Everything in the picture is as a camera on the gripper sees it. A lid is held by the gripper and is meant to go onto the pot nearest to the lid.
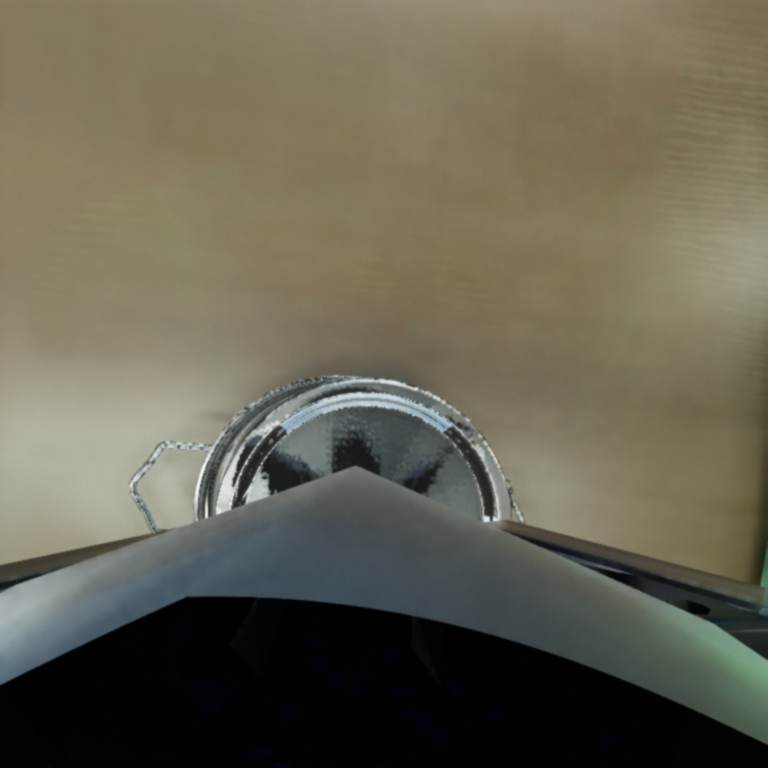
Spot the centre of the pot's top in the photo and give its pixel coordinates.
(336, 513)
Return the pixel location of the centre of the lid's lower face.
(365, 524)
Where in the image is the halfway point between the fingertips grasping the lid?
(366, 533)
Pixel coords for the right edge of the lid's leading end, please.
(510, 510)
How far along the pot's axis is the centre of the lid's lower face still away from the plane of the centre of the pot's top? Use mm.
13 mm
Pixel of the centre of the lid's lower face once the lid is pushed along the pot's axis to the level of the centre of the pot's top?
(363, 511)
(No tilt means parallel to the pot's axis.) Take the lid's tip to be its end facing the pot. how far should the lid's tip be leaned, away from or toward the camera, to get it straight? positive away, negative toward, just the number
-4°
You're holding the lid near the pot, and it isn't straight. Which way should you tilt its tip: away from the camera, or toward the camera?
toward
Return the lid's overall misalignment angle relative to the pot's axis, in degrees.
4°
